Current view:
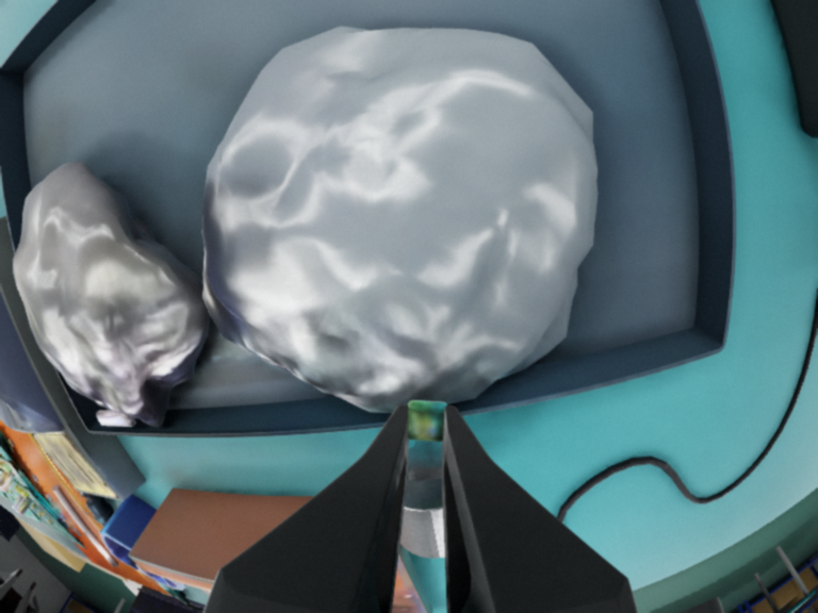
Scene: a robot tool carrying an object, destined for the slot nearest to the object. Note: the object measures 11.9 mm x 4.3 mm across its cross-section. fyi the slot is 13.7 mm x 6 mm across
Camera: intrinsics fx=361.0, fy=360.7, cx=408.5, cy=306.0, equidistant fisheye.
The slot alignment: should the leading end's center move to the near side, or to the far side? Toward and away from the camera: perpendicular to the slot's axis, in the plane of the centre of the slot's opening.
far side
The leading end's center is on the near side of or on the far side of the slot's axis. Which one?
near side
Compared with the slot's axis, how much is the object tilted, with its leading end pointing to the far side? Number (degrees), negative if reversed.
+2
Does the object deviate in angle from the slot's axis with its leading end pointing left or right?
left
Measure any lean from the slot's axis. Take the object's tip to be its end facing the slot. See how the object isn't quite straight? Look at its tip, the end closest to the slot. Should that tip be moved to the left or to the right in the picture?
Right
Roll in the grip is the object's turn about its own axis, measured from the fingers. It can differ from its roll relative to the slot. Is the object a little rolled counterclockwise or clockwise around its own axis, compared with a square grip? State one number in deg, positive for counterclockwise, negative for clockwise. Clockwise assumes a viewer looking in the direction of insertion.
-1
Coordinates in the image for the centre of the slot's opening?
(427, 473)
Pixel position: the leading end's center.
(425, 438)
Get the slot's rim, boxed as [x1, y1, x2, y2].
[408, 466, 446, 481]
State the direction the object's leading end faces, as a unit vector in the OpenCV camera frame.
[-0.04, 0.94, 0.34]
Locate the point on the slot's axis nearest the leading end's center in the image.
(419, 431)
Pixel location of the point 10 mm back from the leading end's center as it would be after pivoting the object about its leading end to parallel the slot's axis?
(420, 413)
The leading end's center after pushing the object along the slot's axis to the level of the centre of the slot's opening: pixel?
(432, 481)
